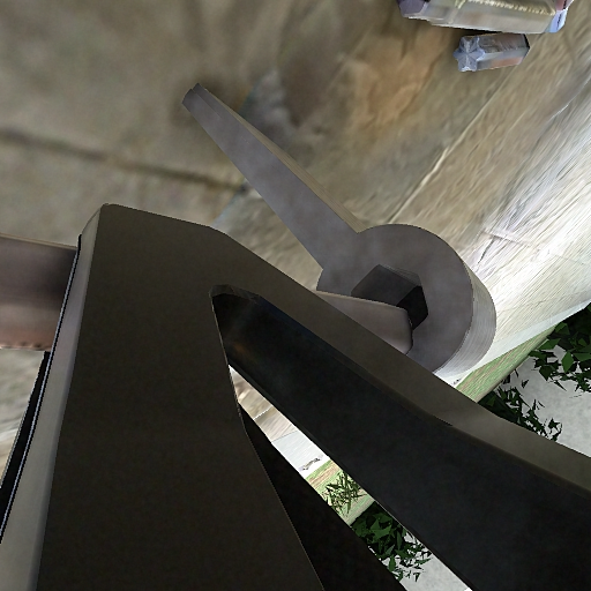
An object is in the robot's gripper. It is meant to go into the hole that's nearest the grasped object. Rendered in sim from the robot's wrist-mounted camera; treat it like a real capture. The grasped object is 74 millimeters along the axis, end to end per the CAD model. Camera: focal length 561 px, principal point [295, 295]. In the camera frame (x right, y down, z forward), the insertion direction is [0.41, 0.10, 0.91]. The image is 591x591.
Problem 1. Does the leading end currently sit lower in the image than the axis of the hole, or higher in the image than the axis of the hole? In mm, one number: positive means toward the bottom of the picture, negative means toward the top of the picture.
5.6
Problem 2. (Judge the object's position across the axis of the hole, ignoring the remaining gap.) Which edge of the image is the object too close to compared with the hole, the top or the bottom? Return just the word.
bottom
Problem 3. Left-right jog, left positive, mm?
1.0 mm
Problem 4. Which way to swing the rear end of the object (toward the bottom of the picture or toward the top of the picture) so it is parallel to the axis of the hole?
Down
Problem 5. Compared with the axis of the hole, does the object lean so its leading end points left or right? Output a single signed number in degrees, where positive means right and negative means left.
23
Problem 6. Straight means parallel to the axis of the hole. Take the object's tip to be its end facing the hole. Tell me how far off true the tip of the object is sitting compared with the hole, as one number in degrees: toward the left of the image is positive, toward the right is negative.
-23°
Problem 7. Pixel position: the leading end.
[389, 336]
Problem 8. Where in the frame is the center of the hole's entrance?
[388, 303]
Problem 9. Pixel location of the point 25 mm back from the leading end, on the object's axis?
[269, 321]
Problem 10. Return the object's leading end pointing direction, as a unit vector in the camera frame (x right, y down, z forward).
[0.73, 0.12, 0.67]
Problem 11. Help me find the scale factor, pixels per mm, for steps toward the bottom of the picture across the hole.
6.0
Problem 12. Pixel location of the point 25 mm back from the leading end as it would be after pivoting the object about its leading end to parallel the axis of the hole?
[334, 328]
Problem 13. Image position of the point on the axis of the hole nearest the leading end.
[382, 300]
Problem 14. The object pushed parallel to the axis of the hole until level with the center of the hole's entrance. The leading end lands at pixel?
[394, 337]
